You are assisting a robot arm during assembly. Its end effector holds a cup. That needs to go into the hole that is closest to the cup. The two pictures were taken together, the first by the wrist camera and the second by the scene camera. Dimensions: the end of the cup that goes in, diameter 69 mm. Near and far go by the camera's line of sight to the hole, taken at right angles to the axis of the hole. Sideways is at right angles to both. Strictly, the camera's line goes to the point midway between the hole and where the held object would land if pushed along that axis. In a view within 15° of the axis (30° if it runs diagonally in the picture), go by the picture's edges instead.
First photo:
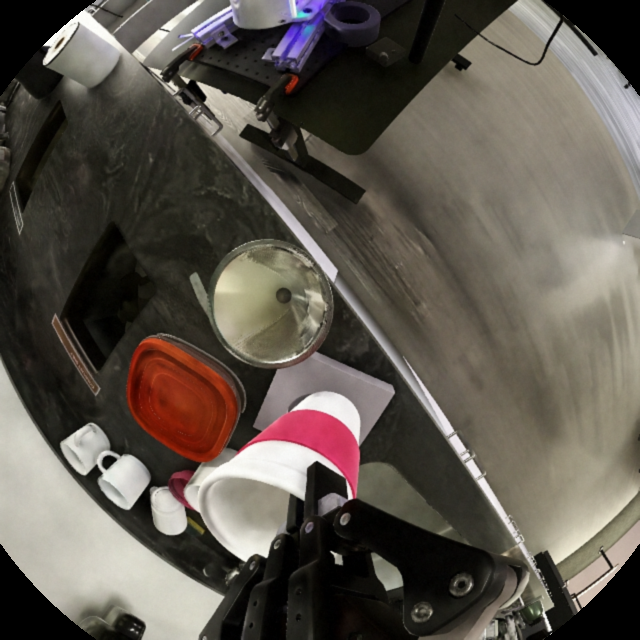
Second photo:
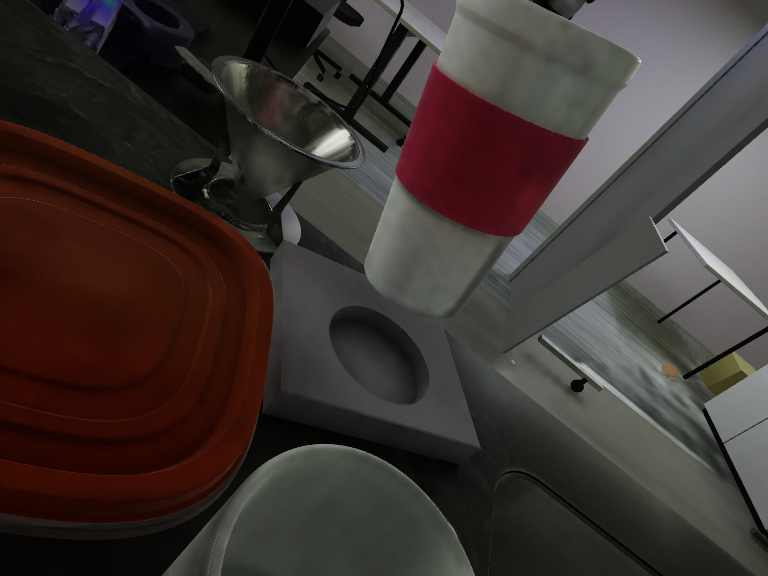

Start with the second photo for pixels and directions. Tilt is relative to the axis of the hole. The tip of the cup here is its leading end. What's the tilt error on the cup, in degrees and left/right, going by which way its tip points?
12° right

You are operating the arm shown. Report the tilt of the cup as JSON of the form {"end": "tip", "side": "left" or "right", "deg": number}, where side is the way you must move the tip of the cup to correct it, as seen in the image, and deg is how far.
{"end": "tip", "side": "left", "deg": 12}

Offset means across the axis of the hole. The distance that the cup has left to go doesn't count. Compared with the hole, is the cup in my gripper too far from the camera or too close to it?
It's too far from the camera.

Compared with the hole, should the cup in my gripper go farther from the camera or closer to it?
It should go closer to the camera.

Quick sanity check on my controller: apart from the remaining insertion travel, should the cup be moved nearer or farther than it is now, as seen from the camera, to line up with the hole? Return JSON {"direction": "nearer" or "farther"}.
{"direction": "nearer"}

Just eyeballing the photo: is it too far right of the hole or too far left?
It's too far left.
